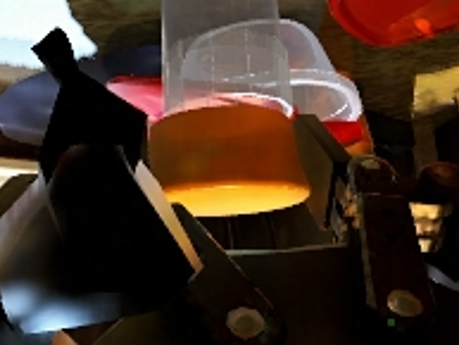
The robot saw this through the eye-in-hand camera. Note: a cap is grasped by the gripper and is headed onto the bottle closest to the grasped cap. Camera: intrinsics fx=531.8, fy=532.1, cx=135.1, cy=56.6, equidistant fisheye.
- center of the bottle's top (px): (228, 117)
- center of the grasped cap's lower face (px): (220, 129)
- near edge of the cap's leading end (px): (218, 105)
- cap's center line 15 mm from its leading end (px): (223, 176)
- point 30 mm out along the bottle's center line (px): (233, 213)
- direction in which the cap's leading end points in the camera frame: [0.00, -0.90, 0.43]
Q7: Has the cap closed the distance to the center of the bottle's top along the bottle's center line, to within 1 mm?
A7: no
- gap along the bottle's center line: 2.9 mm
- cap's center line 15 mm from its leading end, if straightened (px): (222, 176)
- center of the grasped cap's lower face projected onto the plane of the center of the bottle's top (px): (220, 120)
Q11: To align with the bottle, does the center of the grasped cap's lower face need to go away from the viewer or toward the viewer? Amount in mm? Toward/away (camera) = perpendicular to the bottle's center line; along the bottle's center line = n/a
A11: Hard to tell from this view: probably between 12.0 mm toward and 2.0 mm toward. A closer look or another angle would help.
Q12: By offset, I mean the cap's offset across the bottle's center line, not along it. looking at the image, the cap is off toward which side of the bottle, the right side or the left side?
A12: the left side
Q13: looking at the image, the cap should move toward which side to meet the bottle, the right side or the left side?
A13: the right side
